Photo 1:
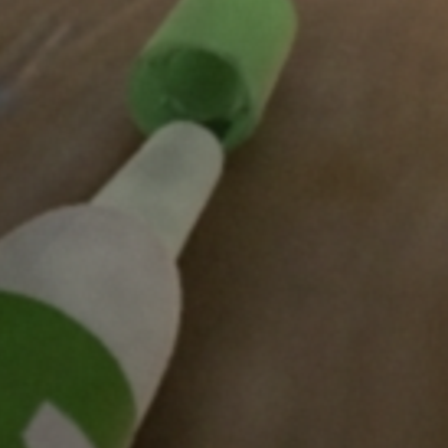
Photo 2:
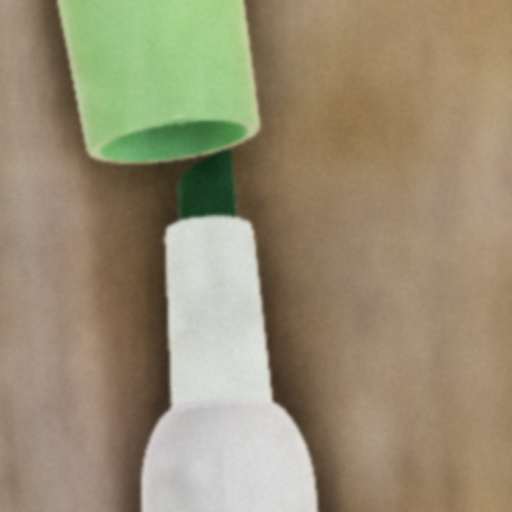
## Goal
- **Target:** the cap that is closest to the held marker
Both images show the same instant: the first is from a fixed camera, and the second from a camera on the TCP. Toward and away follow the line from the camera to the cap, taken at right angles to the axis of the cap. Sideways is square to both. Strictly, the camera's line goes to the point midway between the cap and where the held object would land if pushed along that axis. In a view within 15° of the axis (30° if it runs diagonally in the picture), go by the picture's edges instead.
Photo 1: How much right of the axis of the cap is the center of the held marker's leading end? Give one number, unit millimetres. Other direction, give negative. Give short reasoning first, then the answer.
Leading end at [218, 122], cap at [192, 100]
Gap along the axis ≈ 0.9 mm
Pushed straight in, it lands at [220, 118]
Its miss has a component of 33.2 px right
Scale that way ≈ 8.78 px/mm
Offset = 33.2 / 8.78 = 3.8 mm
Answer: +3.8
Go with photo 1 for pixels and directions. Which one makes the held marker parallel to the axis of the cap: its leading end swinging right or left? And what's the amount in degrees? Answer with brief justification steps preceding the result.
Leading end at [218, 122]
30 mm back along its center line: [82, 319]
If it were straight, that would be at [116, 331]
The difference has a component of 36.0 px left
At about 13.55 px/mm, that's 36.0 / 13.55 = 2.7 mm
Its rear end leans asin(2.7 / 30) = 5° that way, so its leading end points right
Answer: 5° left
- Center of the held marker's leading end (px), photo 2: [213, 150]
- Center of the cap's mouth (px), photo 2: [174, 141]
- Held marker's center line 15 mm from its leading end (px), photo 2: [225, 316]
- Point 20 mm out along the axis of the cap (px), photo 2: [210, 363]
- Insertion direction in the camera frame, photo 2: [-0.16, -0.98, -0.08]
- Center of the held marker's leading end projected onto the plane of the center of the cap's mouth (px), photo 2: [211, 140]
